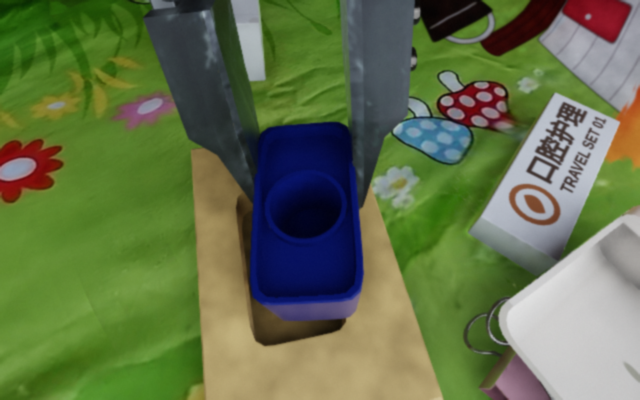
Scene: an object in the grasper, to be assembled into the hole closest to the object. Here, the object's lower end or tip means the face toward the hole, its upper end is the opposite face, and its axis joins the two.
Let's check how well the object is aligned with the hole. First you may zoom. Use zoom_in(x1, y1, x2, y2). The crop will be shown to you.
zoom_in(160, 120, 440, 400)
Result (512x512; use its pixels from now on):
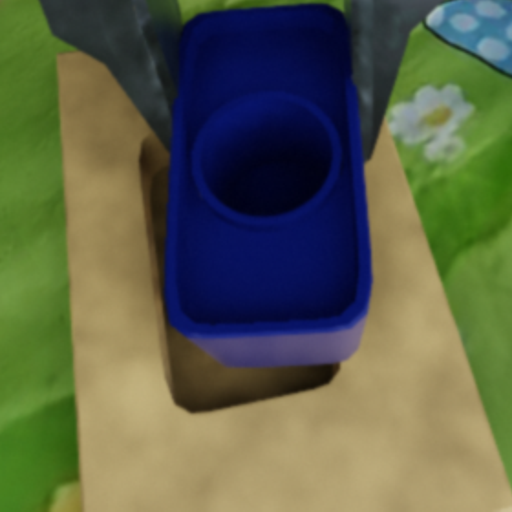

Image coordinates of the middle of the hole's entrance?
(232, 245)

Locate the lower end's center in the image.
(282, 221)

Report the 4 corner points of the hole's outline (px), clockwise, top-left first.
(134, 131), (282, 108), (350, 381), (168, 420)

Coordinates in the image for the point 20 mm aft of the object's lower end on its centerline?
(268, 165)

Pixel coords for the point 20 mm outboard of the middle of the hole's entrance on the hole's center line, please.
(227, 187)

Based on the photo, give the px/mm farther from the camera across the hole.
5.7

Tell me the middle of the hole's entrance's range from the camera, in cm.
11.7 cm

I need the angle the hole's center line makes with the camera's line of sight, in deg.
23 deg

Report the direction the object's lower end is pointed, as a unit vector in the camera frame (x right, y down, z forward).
[0.08, 0.47, 0.88]

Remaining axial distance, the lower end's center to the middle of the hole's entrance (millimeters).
3.4 mm

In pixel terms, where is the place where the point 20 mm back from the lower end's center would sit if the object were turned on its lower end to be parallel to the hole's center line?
(285, 158)

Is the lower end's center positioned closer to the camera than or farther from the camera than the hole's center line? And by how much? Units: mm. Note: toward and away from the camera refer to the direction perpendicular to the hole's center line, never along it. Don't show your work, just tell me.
Farther, 2.5 mm

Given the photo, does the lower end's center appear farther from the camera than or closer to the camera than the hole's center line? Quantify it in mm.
Farther, 2.5 mm

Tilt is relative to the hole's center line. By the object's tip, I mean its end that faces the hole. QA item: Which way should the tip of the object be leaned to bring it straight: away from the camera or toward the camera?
The tip should be leaned 3° toward the camera.

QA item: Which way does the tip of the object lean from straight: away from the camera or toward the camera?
The tip leans 3° away from the camera.

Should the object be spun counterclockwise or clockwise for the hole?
Counterclockwise

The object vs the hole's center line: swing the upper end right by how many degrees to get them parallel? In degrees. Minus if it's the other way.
7

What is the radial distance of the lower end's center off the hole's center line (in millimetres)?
8.5 mm
